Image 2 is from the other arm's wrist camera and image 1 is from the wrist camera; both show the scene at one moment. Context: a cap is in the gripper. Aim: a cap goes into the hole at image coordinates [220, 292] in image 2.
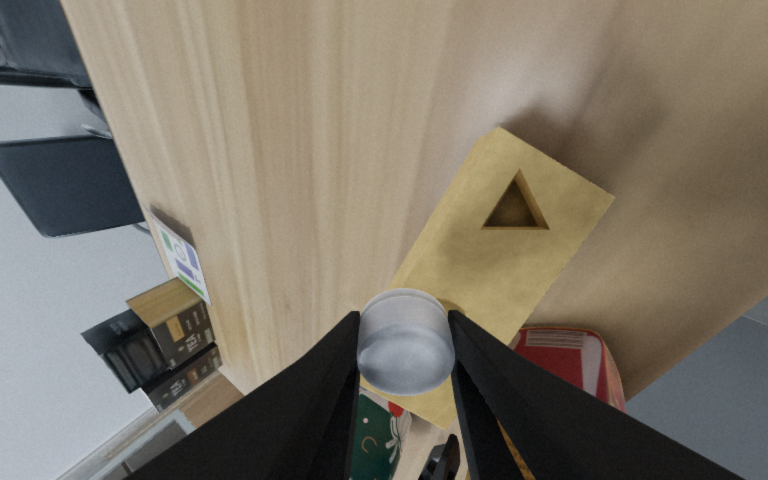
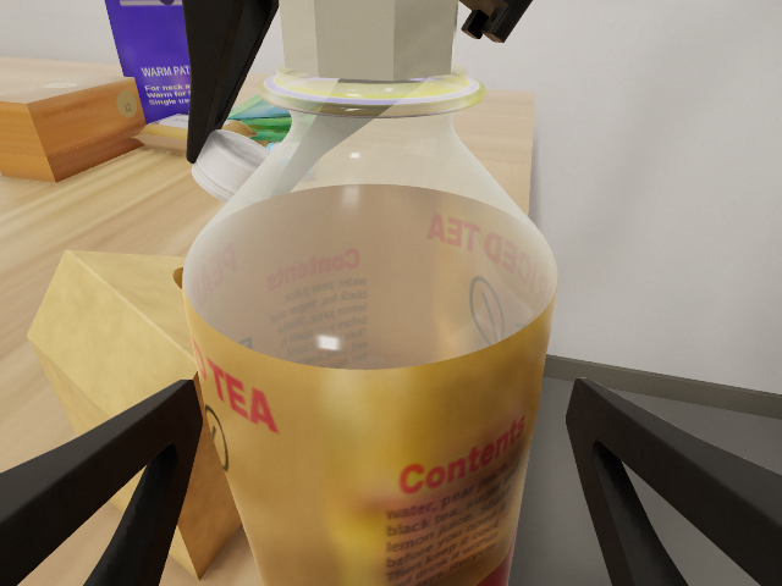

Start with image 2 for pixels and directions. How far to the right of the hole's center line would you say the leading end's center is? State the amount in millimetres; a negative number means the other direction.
-13.5

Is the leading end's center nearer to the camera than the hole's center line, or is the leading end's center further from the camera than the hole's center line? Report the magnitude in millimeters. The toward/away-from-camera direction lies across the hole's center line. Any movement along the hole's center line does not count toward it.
further, 21.4 mm

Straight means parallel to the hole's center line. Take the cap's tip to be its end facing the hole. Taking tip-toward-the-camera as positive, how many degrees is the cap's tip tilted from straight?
-13 degrees
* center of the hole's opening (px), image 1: [434, 333]
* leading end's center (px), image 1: [403, 325]
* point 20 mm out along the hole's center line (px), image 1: [441, 359]
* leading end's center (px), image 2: [231, 187]
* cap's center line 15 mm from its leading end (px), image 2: [248, 153]
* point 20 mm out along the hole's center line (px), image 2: [245, 245]
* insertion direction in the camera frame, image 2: [-0.52, 0.83, 0.20]
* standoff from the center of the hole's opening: 31.7 mm
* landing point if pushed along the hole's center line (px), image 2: [194, 258]
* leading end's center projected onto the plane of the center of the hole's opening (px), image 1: [401, 291]
